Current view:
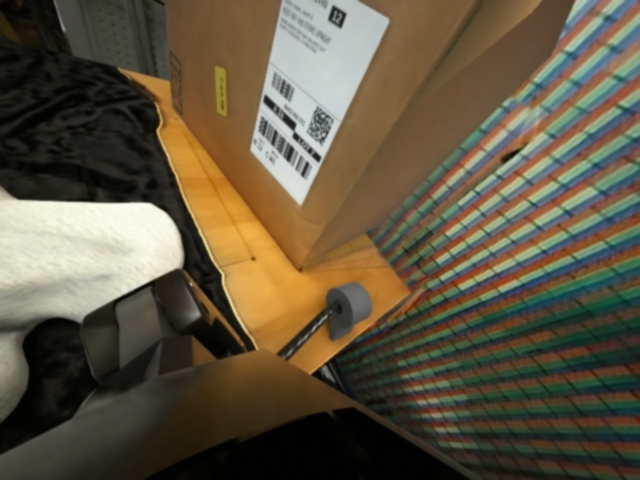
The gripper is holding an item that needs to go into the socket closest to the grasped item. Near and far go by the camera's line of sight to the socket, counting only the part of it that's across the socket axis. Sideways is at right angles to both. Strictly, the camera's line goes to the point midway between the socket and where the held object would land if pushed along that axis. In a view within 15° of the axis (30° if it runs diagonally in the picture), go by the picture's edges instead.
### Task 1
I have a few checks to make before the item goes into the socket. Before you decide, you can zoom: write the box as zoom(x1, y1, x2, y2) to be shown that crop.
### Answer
zoom(300, 240, 400, 340)
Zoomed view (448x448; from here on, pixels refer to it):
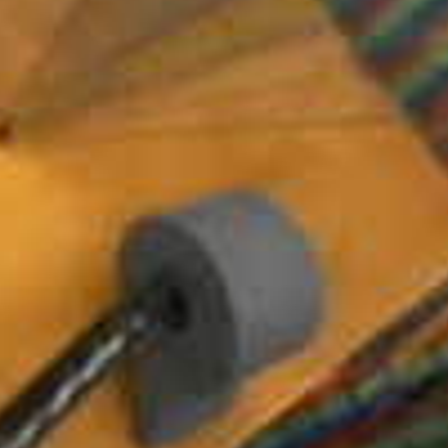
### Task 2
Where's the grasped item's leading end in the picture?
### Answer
[170, 276]
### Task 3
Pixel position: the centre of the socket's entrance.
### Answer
[170, 306]
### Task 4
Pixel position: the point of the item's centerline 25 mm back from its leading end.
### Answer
[105, 341]
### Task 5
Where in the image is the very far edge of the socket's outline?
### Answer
[155, 311]
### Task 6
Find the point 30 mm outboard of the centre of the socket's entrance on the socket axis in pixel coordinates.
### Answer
[67, 348]
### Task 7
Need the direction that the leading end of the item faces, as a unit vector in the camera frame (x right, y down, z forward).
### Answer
[0.61, -0.32, 0.72]
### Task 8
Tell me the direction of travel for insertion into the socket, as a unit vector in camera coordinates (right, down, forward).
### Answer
[0.79, -0.10, 0.60]
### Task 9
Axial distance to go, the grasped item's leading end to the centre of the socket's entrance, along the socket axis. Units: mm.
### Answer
1.6 mm
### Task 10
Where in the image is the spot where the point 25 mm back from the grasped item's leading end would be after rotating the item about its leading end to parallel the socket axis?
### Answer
[84, 309]
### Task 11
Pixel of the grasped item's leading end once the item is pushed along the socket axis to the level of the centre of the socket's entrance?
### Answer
[175, 275]
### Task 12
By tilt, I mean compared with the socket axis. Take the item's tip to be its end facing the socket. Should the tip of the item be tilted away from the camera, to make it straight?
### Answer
No
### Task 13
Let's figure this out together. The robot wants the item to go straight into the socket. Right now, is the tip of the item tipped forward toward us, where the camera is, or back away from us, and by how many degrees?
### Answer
Back away from us, 5 degrees.
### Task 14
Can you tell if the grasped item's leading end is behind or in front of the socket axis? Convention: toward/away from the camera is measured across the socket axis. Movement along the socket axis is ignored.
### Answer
in front
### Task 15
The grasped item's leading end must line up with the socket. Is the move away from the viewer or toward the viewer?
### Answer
away
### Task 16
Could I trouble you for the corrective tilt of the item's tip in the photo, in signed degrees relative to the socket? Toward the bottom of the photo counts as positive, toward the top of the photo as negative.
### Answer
+17°
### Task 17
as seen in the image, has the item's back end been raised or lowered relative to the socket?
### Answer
it's been lowered.
